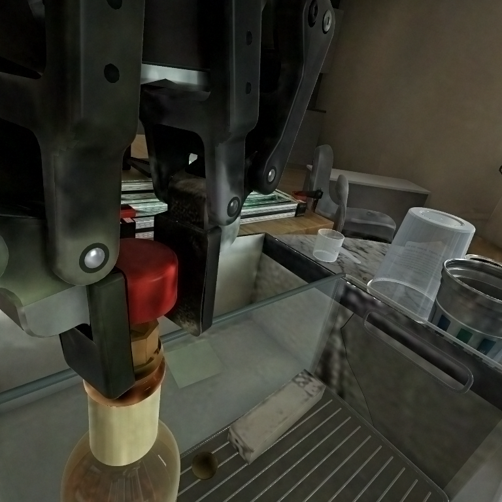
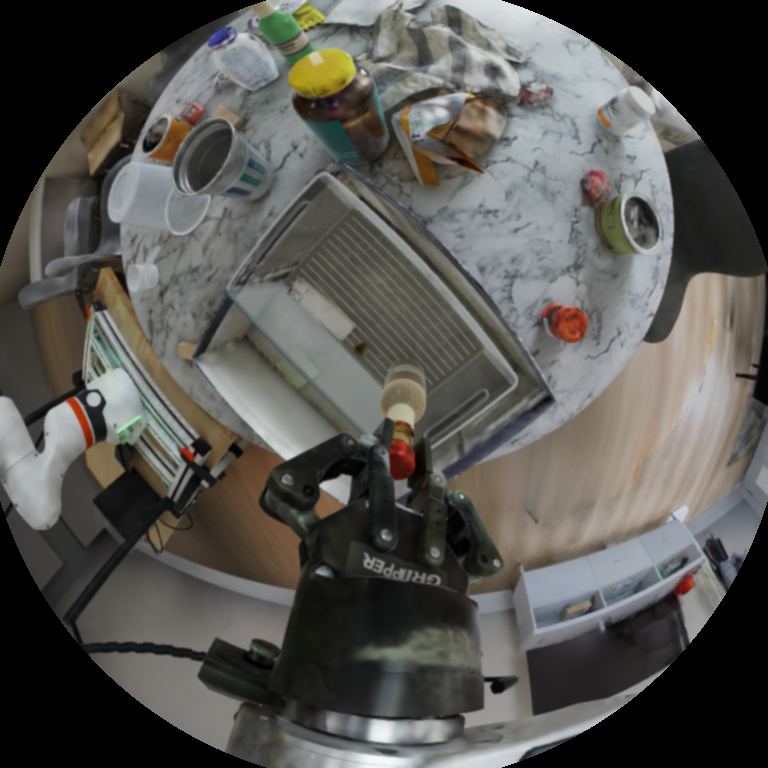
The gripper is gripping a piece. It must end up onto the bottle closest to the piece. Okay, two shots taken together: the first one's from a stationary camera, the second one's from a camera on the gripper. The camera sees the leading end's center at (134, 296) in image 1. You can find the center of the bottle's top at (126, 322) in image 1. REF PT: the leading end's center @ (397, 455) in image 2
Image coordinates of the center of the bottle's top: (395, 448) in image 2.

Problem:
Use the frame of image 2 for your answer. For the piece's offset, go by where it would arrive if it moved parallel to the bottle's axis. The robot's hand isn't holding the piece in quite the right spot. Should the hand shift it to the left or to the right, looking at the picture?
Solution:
It should shift it to the left.
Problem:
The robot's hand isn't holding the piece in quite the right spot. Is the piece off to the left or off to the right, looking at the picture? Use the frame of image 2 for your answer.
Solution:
It's off to the right.
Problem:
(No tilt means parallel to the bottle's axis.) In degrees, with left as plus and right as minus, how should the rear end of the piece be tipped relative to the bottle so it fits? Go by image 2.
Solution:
+1.6°
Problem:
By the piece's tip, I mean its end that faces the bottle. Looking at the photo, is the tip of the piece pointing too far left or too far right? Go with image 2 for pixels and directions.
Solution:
It's pointing too far left.
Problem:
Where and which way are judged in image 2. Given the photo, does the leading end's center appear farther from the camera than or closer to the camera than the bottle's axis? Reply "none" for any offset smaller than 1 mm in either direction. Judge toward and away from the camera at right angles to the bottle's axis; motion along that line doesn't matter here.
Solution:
Closer
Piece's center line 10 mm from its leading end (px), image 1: (133, 267)
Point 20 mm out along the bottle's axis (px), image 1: (126, 268)
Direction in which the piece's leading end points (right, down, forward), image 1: [-0.14, 0.87, 0.47]
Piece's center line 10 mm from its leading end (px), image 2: (396, 464)
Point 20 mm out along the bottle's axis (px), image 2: (393, 465)
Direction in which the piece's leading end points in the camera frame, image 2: [0.10, -0.39, 0.92]
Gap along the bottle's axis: 12.3 mm
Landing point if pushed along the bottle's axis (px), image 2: (398, 445)
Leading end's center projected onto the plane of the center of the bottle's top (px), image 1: (133, 328)
